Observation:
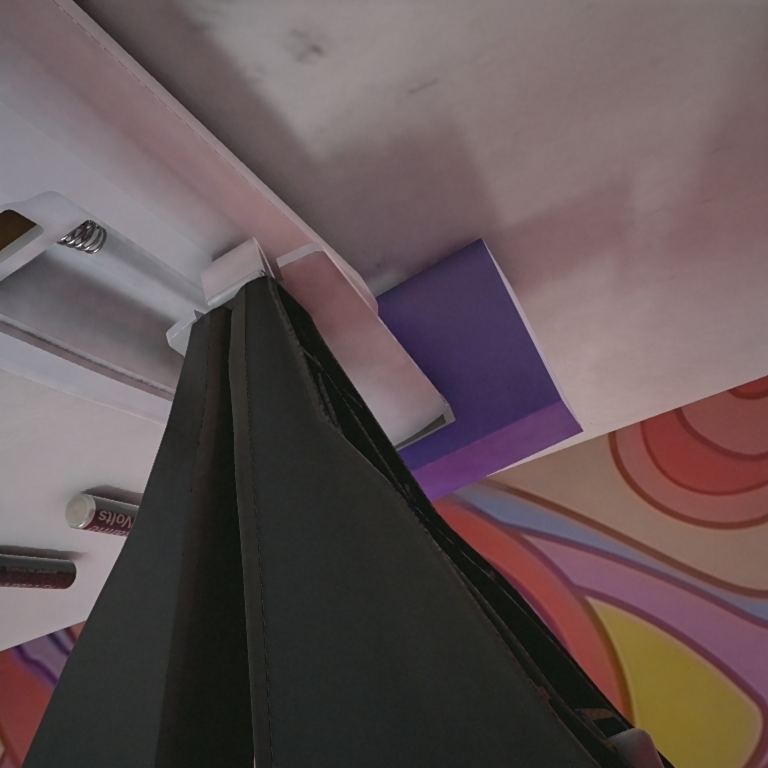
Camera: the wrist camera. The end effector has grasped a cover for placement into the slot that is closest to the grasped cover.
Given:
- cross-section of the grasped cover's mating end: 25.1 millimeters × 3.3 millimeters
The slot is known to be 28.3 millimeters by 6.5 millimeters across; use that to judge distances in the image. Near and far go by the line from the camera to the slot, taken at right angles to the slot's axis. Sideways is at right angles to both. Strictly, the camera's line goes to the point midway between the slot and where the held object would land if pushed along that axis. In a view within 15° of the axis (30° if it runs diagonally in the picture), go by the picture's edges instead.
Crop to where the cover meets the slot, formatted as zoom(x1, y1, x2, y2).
zoom(120, 230, 590, 700)
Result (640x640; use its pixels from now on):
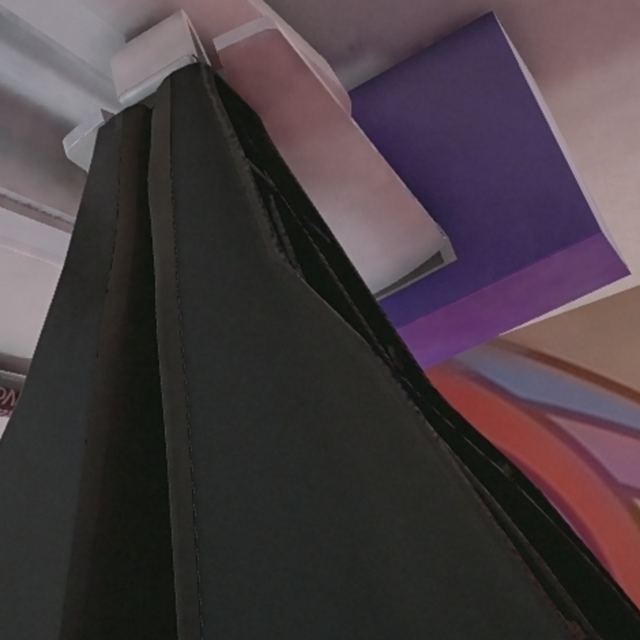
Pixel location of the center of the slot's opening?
(358, 285)
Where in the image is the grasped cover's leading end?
(379, 282)
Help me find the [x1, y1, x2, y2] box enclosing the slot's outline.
[278, 228, 445, 341]
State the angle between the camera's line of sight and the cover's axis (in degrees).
28 degrees
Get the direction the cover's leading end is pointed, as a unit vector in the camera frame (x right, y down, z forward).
[0.37, 0.39, 0.84]
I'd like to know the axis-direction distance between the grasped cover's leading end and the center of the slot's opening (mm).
0 mm
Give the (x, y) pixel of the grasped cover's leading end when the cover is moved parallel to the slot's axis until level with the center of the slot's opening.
(381, 283)
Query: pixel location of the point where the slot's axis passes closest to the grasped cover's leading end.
(357, 285)
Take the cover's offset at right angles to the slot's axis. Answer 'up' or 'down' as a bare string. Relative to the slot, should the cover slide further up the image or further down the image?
down
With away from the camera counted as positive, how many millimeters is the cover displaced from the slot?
-3 mm
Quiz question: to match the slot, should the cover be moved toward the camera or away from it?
Away from it
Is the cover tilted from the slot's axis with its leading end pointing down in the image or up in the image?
down
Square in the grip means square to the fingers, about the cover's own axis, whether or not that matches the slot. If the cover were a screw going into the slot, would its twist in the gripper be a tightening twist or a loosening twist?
It would be a loosening twist of 2 degrees.
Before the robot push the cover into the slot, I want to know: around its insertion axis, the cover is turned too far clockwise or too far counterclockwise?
Too far counterclockwise
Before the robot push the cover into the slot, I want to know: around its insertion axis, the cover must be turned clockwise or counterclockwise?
Clockwise
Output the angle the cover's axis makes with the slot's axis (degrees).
6 degrees
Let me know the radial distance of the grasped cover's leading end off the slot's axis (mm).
4 mm
